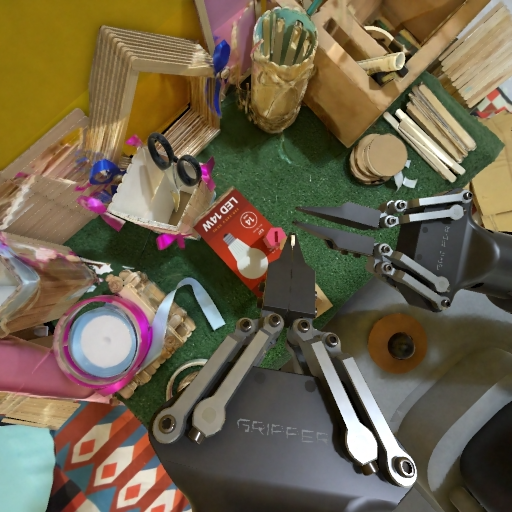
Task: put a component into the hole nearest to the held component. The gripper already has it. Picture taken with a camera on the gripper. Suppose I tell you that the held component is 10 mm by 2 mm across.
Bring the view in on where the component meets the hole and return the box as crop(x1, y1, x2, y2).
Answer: crop(240, 200, 340, 300)
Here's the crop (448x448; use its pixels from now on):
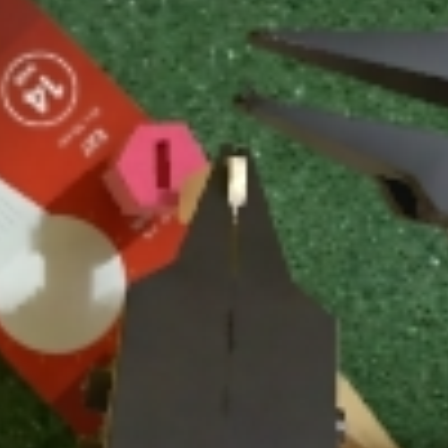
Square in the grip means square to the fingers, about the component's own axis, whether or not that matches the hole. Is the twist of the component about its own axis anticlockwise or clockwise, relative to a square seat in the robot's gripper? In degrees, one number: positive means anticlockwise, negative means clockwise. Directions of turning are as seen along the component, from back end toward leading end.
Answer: 3
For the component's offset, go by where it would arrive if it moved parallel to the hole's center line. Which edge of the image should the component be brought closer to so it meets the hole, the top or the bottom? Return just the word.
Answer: top
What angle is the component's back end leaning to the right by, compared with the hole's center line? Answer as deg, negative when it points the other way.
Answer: -5
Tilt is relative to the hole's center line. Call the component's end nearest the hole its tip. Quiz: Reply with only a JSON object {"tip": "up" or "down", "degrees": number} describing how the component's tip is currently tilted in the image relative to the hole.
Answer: {"tip": "up", "degrees": 3}
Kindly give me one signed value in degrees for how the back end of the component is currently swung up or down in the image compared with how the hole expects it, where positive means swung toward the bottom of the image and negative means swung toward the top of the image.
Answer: +3°
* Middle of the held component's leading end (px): (183, 200)
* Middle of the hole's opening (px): (162, 164)
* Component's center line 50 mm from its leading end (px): (198, 198)
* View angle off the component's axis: 3 deg
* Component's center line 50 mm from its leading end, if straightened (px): (221, 186)
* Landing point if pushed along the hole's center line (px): (182, 200)
